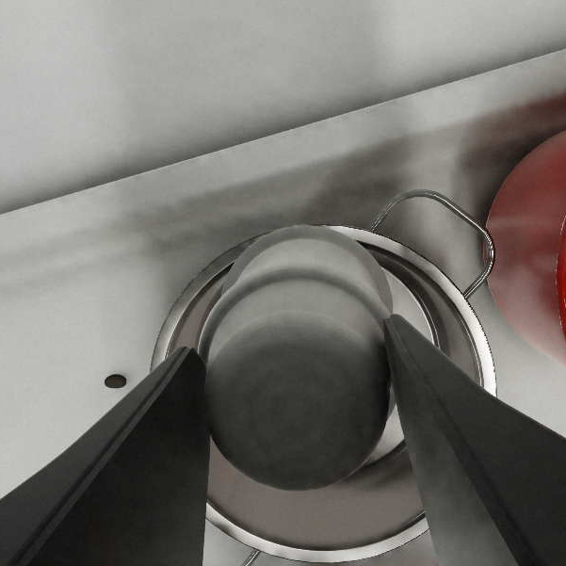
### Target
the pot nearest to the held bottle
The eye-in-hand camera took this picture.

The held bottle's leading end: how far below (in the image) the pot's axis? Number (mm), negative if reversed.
-25.9
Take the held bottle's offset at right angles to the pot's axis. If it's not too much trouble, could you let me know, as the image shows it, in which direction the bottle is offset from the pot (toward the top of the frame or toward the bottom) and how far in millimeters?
Toward the top of the frame, 25.9 mm
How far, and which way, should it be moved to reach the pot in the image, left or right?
3.9 mm right
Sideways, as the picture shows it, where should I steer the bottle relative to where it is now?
Further right
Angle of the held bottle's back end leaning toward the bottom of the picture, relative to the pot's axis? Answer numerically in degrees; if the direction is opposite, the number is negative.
3
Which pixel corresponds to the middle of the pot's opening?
[320, 398]
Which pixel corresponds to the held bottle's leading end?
[306, 310]
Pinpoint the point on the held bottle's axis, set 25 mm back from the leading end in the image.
[303, 334]
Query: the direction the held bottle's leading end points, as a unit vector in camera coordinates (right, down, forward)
[0.04, -0.14, 0.99]
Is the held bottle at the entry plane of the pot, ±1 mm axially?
No
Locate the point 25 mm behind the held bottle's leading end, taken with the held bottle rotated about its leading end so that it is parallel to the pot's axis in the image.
[303, 329]
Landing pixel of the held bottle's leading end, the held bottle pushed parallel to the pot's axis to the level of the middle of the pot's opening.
[306, 308]
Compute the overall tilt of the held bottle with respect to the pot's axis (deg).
3
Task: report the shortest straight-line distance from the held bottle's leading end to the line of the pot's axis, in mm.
26.1
